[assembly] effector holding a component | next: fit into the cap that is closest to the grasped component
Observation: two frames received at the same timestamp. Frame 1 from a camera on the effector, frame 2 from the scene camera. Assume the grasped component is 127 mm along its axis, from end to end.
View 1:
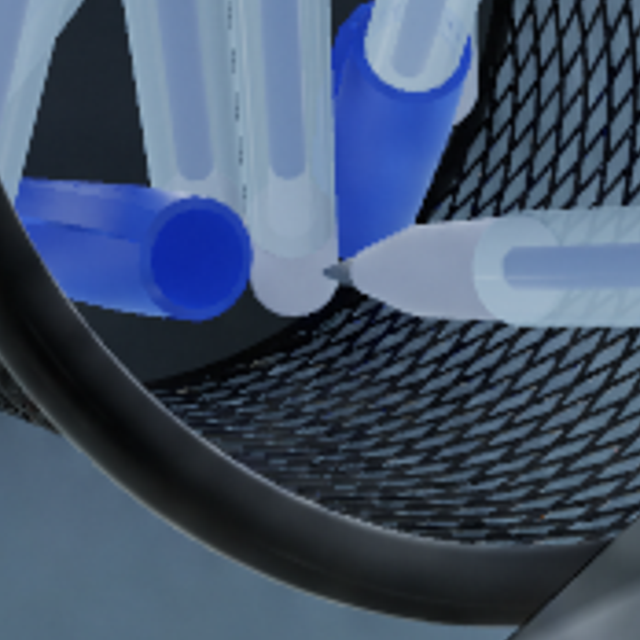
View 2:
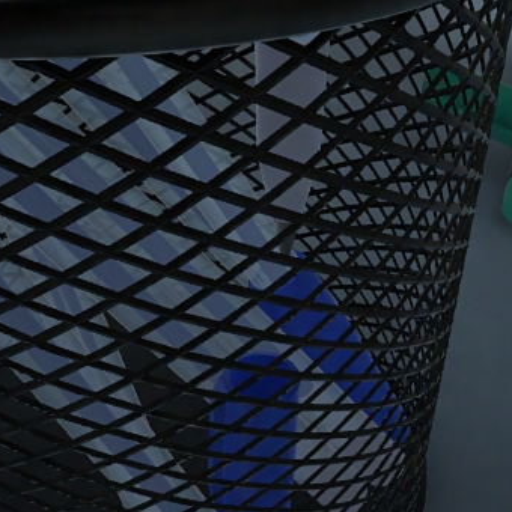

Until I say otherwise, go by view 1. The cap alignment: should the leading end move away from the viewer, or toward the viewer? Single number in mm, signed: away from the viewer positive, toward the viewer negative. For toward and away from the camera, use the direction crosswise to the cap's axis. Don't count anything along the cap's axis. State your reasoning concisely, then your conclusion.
View 1: leading end at (326,272), cap at (197,258)
View 2: leading end at (284,264), cap at (261,376)
Let g be the gap along the axis, d the offset away from view 1's camera, and s the offset downward in view 1
s ≈ -0.4 mm
In view 1 it looks 9.2 mm out along the axis: 0.42 g + 0.91 d = 9.2
In view 2 it looks 12.2 mm out along the axis: 0.71 g + 0.43 d - 0.55 s = 12.2
Solving: g = 14.9 mm, d = 3.2 mm
=> -3.2
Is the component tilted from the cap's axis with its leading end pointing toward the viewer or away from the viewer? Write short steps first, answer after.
Leading end at (326,272)
30 mm back along its center line: (563,267)
If it were straight, that would be at (535,304)
The difference has a component of 23.6 px away from the viewer
At about 13.28 px/mm, that's 23.6 / 13.28 = 1.8 mm
Its tail end leans asin(1.8 / 30) = 3° that way, so its leading end points toward the viewer
=> toward
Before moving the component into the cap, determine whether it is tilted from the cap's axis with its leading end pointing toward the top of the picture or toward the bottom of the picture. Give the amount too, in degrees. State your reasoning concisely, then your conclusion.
Leading end at (326,272)
30 mm back along its center line: (563,267)
If it were straight, that would be at (535,304)
The difference has a component of 41.2 px toward the top of the picture
At about 15.43 px/mm, that's 41.2 / 15.43 = 2.7 mm
Its tail end leans asin(2.7 / 30) = 5° that way, so its leading end points toward the bottom of the picture
=> down, 5°
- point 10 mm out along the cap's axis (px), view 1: (255,267)
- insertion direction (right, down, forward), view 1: [-0.55, -0.03, 0.84]
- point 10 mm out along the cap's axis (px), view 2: (262,312)
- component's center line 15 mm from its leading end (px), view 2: (289,134)
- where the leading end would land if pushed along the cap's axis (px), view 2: (280,363)
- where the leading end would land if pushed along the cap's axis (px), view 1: (236,258)
